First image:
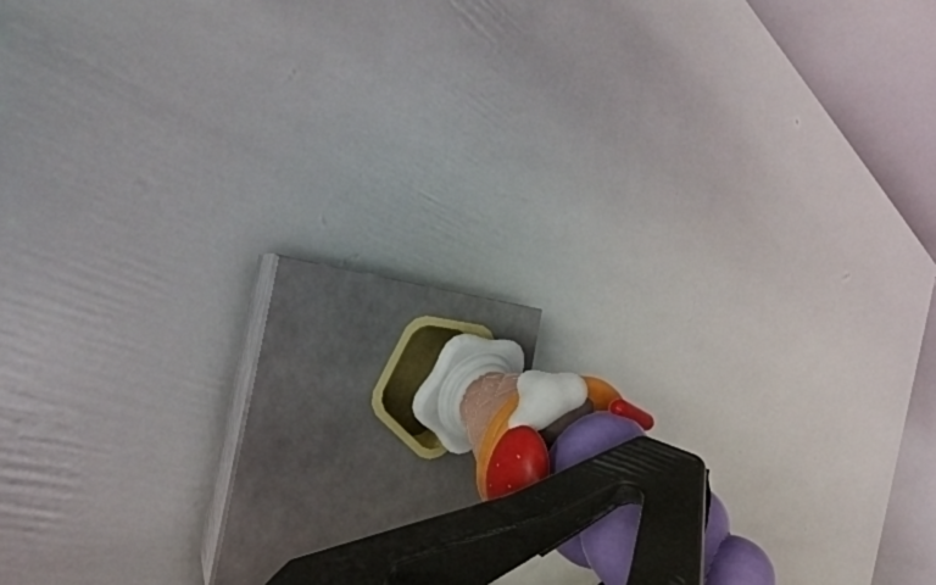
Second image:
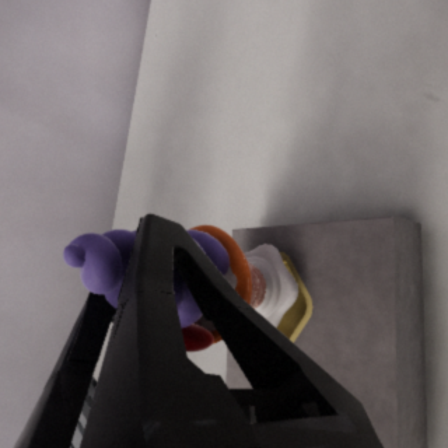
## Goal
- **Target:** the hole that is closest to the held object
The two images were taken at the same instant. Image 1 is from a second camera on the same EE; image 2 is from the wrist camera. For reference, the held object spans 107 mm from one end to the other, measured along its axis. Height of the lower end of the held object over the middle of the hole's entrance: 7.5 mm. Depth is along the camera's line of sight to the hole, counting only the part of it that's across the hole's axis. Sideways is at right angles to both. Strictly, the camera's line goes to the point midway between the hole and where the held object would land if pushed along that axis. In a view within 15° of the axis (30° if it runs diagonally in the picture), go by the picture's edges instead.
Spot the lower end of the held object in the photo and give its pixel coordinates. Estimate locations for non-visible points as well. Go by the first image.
(471, 390)
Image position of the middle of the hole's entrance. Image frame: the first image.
(443, 384)
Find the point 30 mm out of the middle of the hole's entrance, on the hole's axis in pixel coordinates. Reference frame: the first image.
(493, 406)
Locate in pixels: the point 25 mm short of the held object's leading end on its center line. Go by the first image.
(515, 422)
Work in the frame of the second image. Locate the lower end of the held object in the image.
(260, 287)
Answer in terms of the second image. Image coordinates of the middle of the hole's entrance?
(270, 301)
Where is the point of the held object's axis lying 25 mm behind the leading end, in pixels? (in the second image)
(228, 286)
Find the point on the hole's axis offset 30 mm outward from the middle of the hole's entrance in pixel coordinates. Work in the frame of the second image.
(226, 302)
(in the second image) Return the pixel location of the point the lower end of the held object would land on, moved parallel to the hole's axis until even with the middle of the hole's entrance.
(270, 288)
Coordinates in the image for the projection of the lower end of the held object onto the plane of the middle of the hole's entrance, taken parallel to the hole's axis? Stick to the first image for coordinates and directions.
(459, 385)
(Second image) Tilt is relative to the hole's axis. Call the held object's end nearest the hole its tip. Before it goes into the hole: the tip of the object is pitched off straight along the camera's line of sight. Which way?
Away from the lens
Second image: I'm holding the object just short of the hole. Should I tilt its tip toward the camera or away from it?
Toward the camera.
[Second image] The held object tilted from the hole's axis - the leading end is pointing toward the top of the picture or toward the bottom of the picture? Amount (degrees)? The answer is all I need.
0°
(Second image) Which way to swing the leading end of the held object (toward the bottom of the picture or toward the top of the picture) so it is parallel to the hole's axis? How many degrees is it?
0°
